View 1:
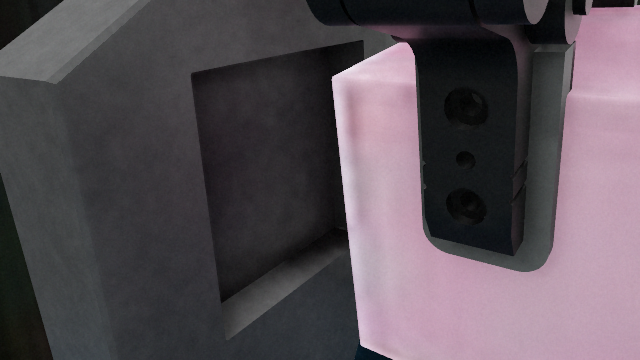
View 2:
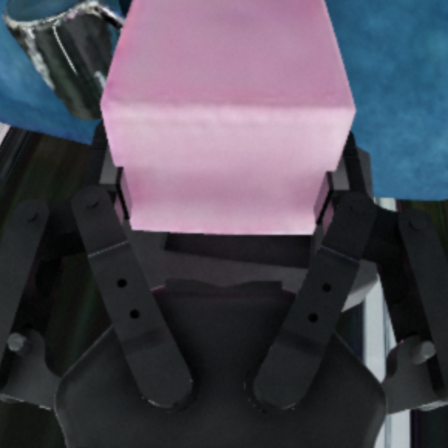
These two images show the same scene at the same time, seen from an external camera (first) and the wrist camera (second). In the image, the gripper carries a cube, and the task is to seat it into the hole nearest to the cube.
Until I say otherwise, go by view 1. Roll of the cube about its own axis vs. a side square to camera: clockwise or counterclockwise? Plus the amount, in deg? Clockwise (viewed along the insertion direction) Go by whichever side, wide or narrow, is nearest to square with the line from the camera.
Counterclockwise, 28°
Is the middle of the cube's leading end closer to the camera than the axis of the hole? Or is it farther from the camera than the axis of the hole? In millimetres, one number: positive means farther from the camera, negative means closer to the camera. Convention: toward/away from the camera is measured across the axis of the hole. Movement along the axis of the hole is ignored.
8
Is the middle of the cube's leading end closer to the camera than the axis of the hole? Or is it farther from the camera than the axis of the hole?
Farther
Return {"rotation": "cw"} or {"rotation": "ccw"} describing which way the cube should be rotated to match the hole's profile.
{"rotation": "cw"}
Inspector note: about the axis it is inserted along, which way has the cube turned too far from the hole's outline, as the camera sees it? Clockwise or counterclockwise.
counterclockwise
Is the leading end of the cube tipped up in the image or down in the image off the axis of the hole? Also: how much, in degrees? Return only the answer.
0°
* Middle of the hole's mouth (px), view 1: [301, 175]
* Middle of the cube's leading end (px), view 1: [416, 165]
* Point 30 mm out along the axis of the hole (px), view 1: [394, 194]
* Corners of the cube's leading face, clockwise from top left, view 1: [328, 76], [467, 6], [464, 213], [358, 346]
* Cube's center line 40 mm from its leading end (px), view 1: [581, 193]
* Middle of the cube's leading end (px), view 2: [223, 164]
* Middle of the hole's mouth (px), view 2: [244, 197]
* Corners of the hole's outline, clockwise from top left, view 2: [186, 135], [317, 151], [314, 269], [158, 249]
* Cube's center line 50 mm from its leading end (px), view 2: [227, 75]
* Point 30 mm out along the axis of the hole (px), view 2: [249, 159]
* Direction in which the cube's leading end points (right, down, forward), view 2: [-0.03, 0.68, 0.73]
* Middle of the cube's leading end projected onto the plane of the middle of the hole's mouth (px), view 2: [221, 202]
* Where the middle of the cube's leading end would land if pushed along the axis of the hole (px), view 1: [322, 149]
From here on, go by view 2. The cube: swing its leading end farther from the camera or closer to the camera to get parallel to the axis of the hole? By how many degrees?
0°
